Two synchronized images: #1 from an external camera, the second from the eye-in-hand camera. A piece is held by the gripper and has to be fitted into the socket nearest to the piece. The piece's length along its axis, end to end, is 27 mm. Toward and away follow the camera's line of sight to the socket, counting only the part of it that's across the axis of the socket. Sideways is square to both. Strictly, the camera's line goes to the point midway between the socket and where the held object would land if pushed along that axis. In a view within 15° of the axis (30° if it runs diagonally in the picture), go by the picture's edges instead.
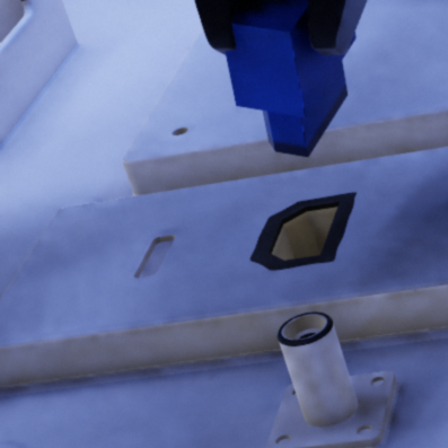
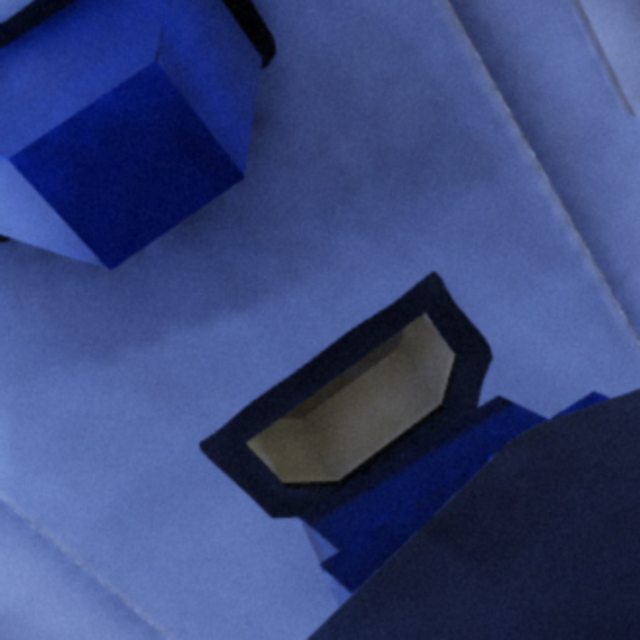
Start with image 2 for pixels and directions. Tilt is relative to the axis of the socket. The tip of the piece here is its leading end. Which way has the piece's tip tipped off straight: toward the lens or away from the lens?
Away from the lens, by 11°.
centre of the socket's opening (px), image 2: [362, 412]
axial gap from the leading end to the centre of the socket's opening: 20.4 mm
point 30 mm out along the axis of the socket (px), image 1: [255, 73]
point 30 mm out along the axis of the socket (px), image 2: [507, 636]
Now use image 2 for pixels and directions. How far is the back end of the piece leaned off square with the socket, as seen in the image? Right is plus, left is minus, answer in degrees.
12°
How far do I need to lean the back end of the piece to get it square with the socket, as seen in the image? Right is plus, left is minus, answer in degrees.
-12°
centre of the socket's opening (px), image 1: [304, 230]
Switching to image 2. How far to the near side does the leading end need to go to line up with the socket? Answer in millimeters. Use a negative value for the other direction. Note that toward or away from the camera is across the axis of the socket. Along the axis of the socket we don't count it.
-6.3
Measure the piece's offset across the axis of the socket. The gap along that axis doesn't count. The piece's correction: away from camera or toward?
Away from the camera.
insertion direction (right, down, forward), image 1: [0.23, 0.85, 0.47]
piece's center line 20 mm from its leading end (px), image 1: [288, 22]
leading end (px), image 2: [422, 498]
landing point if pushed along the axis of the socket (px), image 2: [332, 361]
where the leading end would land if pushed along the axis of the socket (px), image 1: [338, 228]
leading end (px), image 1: [306, 121]
